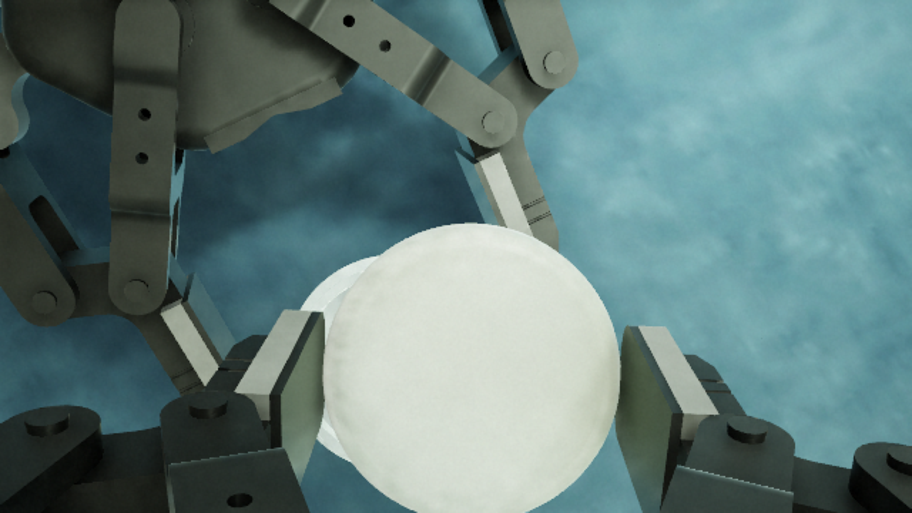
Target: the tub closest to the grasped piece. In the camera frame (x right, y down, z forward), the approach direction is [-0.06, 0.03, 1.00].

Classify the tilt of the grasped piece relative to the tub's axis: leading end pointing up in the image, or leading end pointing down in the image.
up
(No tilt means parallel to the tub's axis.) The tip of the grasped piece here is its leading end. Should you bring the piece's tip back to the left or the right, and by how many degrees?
The left, 3°
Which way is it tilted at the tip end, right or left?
right
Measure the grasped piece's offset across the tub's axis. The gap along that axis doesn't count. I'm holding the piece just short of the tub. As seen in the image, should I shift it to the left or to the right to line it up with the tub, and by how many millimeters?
To the left, 14.9 mm
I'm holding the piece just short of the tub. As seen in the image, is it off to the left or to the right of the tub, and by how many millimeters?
To the right, 14.9 mm
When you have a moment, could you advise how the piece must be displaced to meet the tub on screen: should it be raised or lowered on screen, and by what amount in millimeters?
Lowered, 2.1 mm
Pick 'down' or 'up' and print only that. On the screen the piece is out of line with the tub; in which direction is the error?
up
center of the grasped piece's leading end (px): (470, 366)
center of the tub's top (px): (394, 366)
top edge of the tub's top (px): (394, 265)
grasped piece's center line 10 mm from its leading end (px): (471, 375)
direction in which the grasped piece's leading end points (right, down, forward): [-0.01, -0.05, 1.00]
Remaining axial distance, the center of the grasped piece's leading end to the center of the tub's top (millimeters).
Can't tell exactly from nearly end-on: roughly 6 to 26 mm. A look from the side would help.
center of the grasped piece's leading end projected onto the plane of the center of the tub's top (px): (462, 356)
